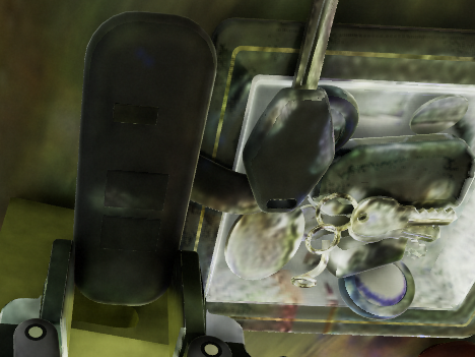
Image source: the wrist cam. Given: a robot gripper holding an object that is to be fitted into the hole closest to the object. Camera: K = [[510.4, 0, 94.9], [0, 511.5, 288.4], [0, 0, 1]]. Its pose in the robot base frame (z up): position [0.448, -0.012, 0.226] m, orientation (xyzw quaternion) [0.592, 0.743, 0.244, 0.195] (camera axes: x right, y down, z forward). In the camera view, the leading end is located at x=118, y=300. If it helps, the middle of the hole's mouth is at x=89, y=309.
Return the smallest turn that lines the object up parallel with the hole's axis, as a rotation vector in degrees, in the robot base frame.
[0, 0, -8]

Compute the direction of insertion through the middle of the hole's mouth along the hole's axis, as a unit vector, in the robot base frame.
[1.00, 0.00, 0.00]

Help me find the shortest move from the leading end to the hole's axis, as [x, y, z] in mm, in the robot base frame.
[0.0, -9.1, -0.7]

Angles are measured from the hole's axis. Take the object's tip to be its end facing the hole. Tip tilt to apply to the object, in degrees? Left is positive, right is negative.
+8.2°

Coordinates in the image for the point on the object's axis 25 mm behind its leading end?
x=126, y=241

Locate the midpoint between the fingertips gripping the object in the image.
x=123, y=261

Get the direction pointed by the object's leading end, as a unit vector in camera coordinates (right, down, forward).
[-0.08, 0.80, 0.59]

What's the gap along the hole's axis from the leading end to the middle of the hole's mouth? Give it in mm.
7.3 mm

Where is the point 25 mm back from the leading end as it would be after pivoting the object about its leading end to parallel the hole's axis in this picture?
x=136, y=243

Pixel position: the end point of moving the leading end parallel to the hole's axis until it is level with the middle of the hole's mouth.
x=113, y=315
